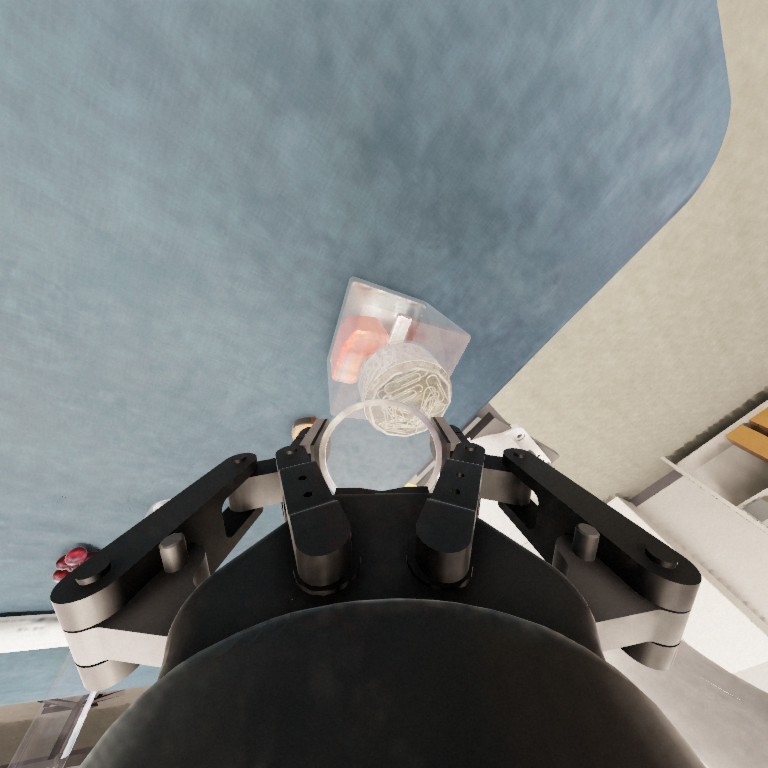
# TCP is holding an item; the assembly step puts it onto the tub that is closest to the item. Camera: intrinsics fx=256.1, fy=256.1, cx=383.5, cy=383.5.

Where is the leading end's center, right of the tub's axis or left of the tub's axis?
left
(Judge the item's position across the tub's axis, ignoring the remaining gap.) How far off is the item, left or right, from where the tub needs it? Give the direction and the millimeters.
26 mm left
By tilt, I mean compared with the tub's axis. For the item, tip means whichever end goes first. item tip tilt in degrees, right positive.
4
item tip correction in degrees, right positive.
-4
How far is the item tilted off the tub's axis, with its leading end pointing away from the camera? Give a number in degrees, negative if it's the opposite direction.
23
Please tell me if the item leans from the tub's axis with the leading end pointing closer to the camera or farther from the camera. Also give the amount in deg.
23 degrees farther
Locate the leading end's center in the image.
(380, 447)
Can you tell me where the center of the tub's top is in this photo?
(411, 405)
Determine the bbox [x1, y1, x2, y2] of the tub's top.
[369, 367, 450, 436]
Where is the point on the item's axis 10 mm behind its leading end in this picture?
(380, 456)
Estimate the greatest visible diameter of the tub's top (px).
86
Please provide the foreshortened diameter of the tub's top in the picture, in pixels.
64
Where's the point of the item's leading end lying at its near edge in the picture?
(361, 396)
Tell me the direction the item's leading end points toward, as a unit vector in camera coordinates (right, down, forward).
[-0.02, -0.22, 0.98]
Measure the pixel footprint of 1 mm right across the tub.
1.6
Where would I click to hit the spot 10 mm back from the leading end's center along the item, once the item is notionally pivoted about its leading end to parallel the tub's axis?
(384, 462)
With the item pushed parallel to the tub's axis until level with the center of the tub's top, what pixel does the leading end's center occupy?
(371, 416)
